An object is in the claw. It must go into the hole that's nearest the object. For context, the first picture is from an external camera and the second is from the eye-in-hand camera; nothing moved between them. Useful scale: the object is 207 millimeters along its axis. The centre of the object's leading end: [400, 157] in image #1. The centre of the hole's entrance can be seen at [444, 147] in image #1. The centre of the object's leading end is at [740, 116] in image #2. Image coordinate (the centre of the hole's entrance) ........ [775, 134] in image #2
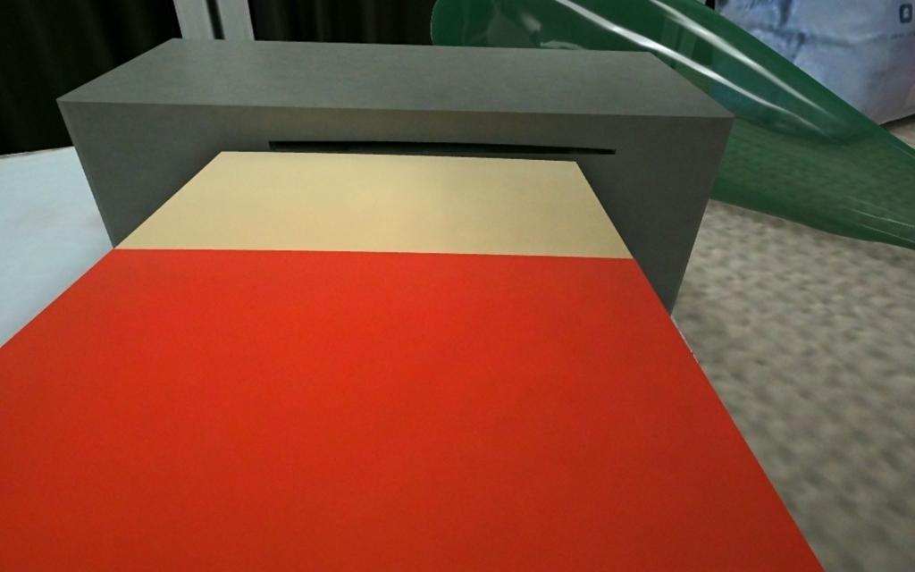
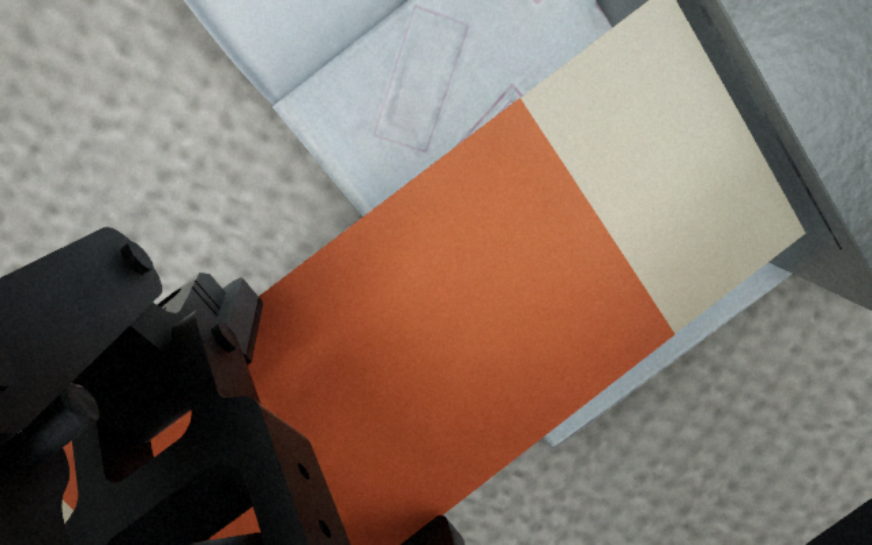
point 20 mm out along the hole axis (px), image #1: [444, 190]
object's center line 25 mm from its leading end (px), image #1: [386, 208]
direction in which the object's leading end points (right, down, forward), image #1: [-0.01, -0.52, 0.86]
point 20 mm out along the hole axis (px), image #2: [704, 187]
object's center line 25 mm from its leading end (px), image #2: [653, 183]
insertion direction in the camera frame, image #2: [0.80, -0.60, -0.05]
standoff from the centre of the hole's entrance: 4.7 mm
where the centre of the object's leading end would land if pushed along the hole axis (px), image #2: [757, 103]
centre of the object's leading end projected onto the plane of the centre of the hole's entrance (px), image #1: [401, 147]
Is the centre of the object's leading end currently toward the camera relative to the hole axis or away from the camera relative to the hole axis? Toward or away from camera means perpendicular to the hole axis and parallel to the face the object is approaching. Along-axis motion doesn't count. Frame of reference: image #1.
away
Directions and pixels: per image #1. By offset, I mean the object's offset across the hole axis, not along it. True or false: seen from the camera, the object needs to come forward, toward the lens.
True
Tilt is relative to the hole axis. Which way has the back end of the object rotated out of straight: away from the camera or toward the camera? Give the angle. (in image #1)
Toward the camera, 4°
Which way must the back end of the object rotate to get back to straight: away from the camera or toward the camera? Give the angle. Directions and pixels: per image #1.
Away from the camera, 4°
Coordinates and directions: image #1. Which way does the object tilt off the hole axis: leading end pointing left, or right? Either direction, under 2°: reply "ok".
ok
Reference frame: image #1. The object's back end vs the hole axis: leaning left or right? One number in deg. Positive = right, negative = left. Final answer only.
-1
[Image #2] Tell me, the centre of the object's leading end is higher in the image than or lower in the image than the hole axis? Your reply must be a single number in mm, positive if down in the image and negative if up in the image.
-8.0
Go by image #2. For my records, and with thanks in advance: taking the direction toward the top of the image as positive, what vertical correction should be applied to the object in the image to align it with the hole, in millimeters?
-8.0 mm
